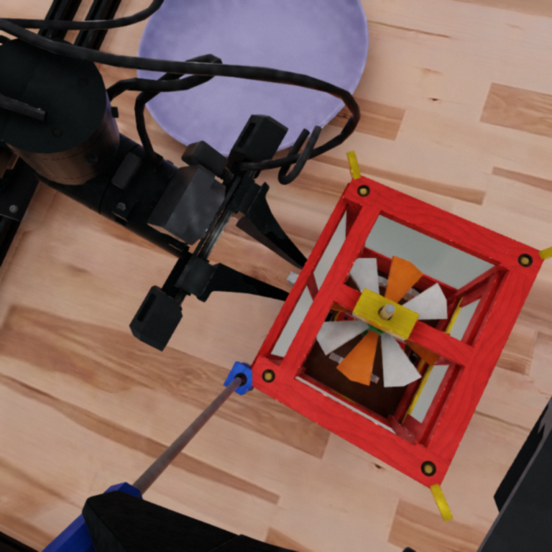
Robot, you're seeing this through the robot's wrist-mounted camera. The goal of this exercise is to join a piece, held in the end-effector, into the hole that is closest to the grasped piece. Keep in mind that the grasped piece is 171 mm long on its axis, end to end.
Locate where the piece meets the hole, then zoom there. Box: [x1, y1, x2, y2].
[180, 310, 280, 410]
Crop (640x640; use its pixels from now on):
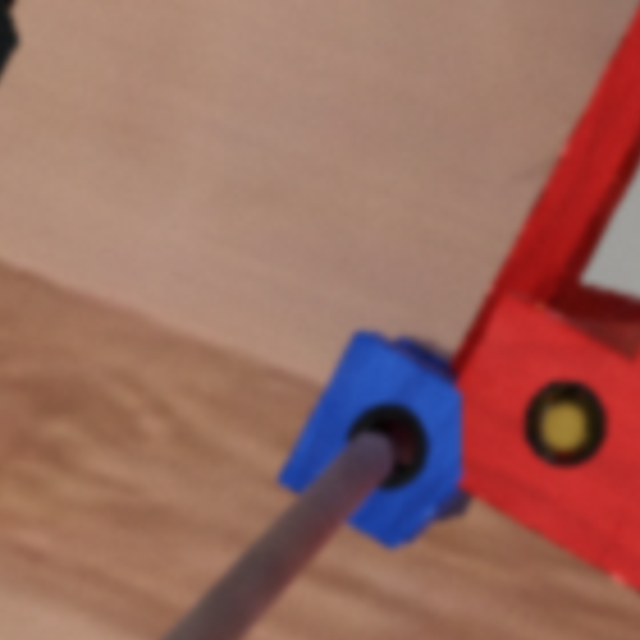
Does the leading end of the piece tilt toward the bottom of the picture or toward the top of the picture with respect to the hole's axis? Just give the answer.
up
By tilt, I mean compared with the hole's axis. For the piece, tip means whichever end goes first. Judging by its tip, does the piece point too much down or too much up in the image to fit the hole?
up
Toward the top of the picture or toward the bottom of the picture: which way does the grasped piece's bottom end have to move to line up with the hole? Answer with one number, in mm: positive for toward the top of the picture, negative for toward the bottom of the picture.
-0.2
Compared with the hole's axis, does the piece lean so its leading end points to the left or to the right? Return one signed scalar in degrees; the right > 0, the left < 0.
+1
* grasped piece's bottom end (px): (379, 446)
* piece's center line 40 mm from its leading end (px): (253, 584)
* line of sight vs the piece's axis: 21°
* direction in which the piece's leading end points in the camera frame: [0.17, -0.03, 0.99]
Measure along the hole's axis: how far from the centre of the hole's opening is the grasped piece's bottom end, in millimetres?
Unclear from nearly end-on: about 0 to 20 mm. A look from the side would settle it.
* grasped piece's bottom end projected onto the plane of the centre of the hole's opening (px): (388, 444)
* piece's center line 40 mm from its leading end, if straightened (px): (263, 461)
